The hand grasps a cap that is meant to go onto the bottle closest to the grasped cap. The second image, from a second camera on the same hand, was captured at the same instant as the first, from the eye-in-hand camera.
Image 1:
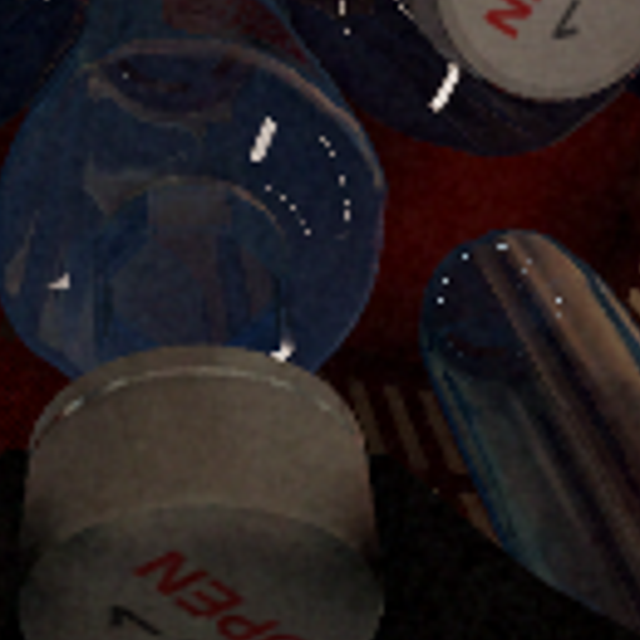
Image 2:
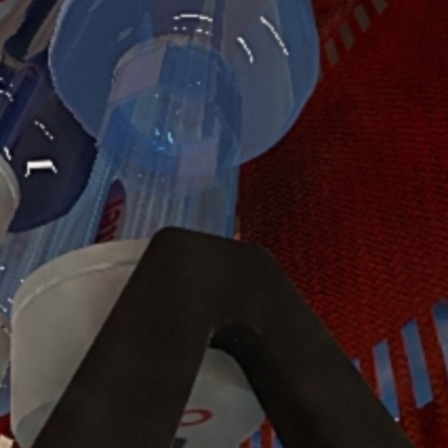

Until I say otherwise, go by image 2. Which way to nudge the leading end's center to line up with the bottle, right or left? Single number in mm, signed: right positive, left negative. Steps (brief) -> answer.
Leading end at [128, 309], bottle at [165, 145]
Gap along the axis ≈ 37.4 mm
Pushed straight on, it lands at [163, 147]
Its miss has a component of 2.3 px left
Scale that way ≈ 5.49 px/mm
Offset = 2.3 / 5.49 = 0.4 mm
=> 0.4
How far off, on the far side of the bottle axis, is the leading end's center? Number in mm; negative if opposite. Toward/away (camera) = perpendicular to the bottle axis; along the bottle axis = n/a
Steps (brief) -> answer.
Image 2: leading end at [128, 309], bottle at [165, 145]
Image 1: leading end at [196, 466], bottle at [193, 317]
Let g be the gap along the axis, d the offset away from image 2's camera, and s the offset to the right in image 2
s ≈ -0.4 mm
In image 2 it looks 23.4 mm out along the axis: 0.61 g + 0.79 d = 23.4
In image 1 it looks -0.6 mm across the axis (right is positive): -0.99 d + 0.11 s = -0.6
Solving: g = 37.6 mm, d = 0.6 mm
=> 0.6
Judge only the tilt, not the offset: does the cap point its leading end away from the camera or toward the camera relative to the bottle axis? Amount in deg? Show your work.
If it were straight, the cap would be seen about 53° from end-on
It's seen about 57° from end-on
Its rear end leans 57 - 53 = 4° away from the camera, so its leading end points toward the camera
=> toward, 4 degrees
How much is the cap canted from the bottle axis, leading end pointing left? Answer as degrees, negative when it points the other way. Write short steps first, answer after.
Leading end at [128, 309]
10 mm back along its center line: [135, 372]
If it were straight, that would be at [115, 368]
The difference has a component of 19.9 px right
At about 7.77 px/mm, that's 19.9 / 7.77 = 2.6 mm
Its rear end leans asin(2.6 / 10) = 15° that way, so its leading end points left
=> 15
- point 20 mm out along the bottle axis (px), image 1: [197, 389]
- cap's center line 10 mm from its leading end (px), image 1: [198, 544]
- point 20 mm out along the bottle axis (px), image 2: [150, 221]
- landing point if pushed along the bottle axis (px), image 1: [188, 314]
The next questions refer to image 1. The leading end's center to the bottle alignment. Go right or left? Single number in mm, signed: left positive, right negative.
-0.6
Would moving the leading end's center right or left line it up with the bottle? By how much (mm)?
right, 0.6 mm
